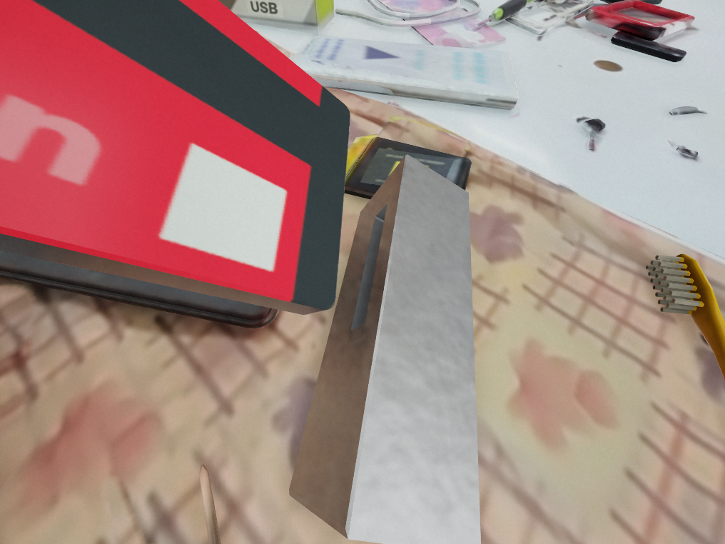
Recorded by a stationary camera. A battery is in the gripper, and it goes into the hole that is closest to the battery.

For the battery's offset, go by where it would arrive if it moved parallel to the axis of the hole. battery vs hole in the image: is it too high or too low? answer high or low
high

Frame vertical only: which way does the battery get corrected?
Toward the bottom

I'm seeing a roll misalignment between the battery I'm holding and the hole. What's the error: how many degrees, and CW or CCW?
5° CW

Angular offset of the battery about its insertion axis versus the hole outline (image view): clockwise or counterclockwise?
clockwise

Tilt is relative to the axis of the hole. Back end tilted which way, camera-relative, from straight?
Toward the camera.

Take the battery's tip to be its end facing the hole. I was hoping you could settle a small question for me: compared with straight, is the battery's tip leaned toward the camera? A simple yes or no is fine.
No

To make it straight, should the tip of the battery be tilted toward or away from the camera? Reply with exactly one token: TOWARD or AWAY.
TOWARD

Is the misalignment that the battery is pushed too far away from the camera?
No

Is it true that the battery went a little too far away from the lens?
No
